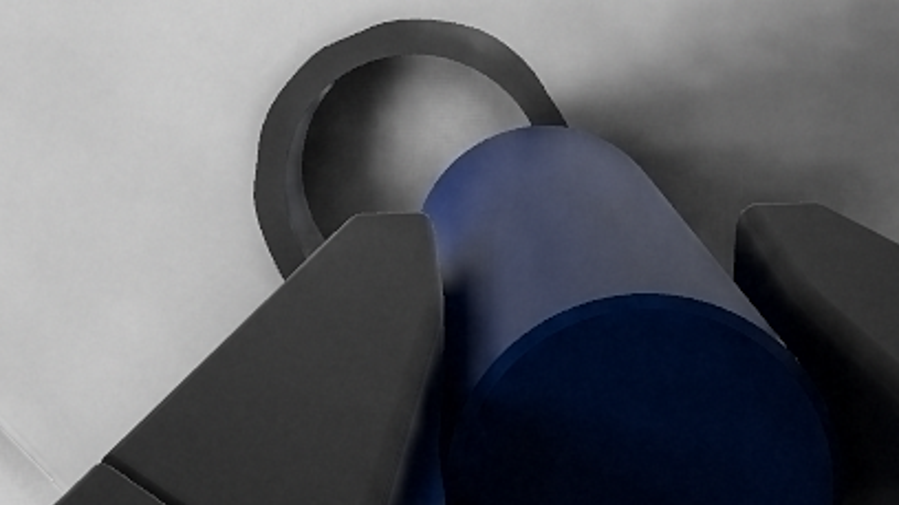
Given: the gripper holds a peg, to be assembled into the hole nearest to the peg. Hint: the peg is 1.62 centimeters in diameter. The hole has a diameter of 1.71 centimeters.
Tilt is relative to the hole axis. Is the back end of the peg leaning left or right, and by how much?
Right, 8°

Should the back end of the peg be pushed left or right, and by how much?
Left, 8°

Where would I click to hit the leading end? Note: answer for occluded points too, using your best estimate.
[542, 252]

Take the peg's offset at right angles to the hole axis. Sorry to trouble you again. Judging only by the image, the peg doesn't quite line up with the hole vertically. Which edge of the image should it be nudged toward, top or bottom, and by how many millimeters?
Top, 3.5 mm

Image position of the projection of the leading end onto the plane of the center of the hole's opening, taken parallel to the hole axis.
[544, 244]

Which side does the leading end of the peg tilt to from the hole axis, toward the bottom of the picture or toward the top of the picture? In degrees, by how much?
1° up

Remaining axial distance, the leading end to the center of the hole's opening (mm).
Can't tell exactly from nearly end-on: probably 0 to 7 mm. A side view would settle it.

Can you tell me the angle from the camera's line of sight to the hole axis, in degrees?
11

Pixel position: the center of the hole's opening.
[414, 186]

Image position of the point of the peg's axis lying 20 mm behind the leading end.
[574, 326]

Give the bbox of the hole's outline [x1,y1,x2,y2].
[284, 55, 546, 316]
